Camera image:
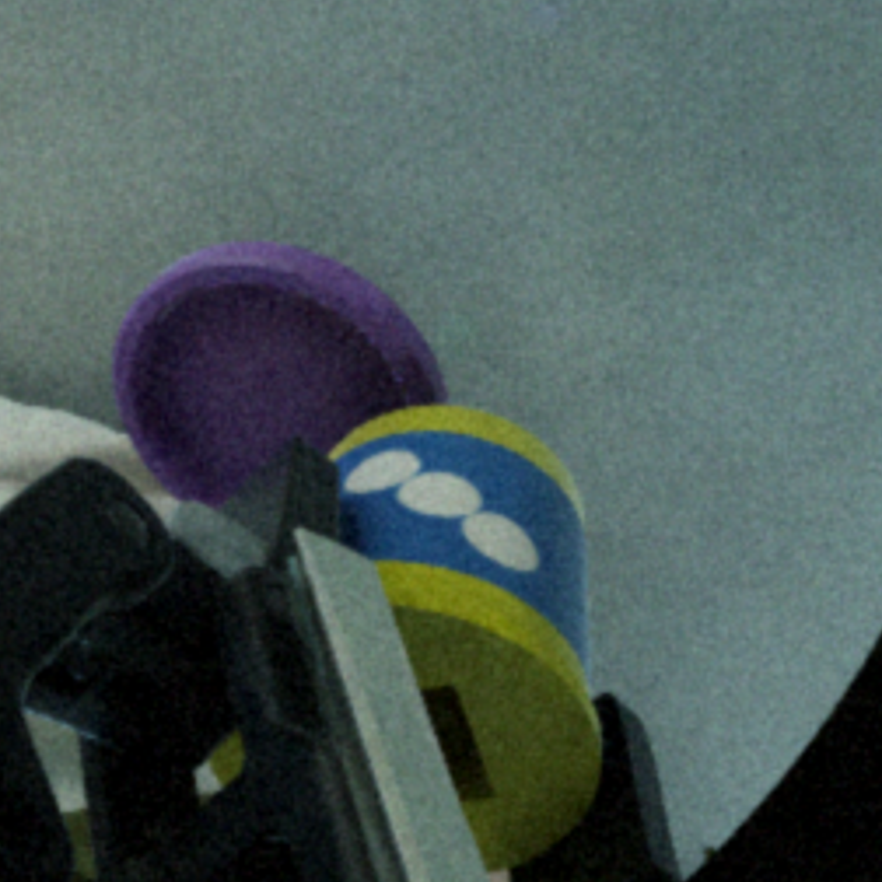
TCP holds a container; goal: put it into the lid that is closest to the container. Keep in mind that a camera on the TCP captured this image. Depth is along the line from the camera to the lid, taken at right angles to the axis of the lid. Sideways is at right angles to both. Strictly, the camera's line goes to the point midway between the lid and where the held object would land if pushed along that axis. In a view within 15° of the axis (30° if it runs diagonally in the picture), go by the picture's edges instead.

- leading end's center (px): [449, 511]
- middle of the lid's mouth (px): [269, 416]
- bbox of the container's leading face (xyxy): [316, 401, 584, 612]
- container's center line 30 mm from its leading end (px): [422, 652]
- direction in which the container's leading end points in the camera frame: [0.09, -0.41, 0.91]
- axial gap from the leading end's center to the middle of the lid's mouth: 4.9 mm
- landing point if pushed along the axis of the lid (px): [458, 493]
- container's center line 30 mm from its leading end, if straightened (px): [388, 642]
